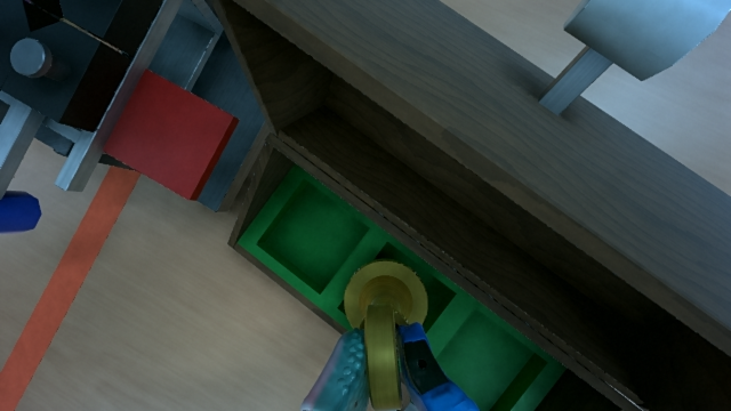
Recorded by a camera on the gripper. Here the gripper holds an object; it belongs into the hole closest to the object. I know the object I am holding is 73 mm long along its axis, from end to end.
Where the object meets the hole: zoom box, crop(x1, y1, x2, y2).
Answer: crop(270, 181, 500, 411)
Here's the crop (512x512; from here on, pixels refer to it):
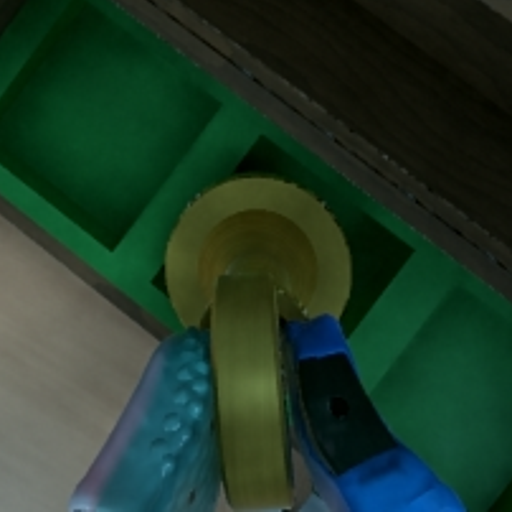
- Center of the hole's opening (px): (280, 266)
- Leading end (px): (257, 262)
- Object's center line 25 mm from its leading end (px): (256, 299)
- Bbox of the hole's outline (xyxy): [148, 132, 416, 402]
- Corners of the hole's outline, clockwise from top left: (261, 132), (416, 249), (300, 402), (148, 282)
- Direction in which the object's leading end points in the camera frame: [0.08, 0.04, 1.00]
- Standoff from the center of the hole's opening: 3.7 mm
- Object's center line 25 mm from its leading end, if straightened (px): (256, 302)
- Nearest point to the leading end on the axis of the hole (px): (281, 271)
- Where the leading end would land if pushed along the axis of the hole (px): (257, 257)
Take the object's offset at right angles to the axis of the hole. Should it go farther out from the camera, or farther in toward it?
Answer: Farther out from the camera, 2.1 mm.
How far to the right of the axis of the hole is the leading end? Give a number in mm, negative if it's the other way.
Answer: -5.1
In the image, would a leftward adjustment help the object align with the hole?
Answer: No
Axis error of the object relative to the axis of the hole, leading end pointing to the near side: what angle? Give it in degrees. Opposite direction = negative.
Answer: -1
